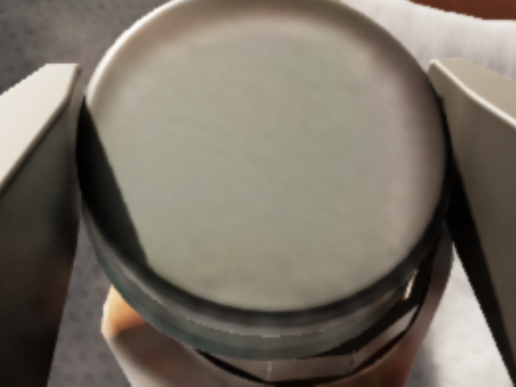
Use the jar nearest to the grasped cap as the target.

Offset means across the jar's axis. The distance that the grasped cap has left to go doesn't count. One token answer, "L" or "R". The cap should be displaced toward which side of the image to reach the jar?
R
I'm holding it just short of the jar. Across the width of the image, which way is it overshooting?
To the left.
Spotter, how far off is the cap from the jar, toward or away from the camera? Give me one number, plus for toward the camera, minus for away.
-2.1 mm
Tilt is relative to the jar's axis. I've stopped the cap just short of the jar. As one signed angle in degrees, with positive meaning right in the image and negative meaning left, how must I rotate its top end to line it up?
-3.8°
